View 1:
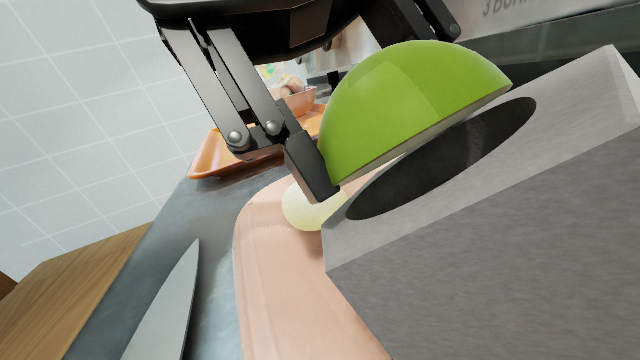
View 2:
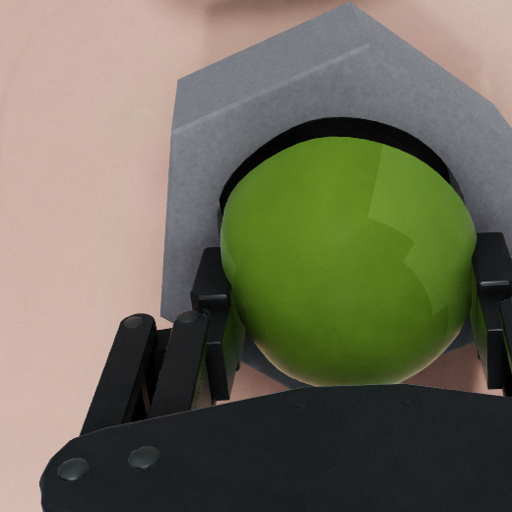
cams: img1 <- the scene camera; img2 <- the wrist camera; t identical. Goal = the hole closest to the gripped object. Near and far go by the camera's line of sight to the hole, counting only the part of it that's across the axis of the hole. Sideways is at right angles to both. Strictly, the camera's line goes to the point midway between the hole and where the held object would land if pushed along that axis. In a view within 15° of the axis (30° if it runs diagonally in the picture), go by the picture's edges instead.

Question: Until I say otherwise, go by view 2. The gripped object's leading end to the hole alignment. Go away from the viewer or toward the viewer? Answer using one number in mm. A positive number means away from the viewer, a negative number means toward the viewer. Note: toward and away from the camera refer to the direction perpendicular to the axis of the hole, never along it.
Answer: -0.5
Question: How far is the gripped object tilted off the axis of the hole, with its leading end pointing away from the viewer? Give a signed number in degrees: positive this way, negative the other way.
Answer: -3
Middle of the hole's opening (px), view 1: (417, 164)
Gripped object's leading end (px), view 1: (403, 150)
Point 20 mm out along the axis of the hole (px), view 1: (377, 113)
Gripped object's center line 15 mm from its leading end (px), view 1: (379, 110)
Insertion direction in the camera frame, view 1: [0.61, 0.79, -0.01]
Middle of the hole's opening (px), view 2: (343, 239)
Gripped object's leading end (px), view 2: (348, 254)
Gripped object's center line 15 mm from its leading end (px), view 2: (344, 296)
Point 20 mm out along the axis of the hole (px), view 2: (354, 287)
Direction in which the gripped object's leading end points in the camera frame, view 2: [0.11, -0.47, 0.88]
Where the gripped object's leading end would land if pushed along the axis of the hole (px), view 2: (345, 241)
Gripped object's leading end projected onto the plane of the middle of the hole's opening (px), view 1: (415, 165)
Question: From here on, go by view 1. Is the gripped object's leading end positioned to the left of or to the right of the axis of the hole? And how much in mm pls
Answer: 0.7 mm left
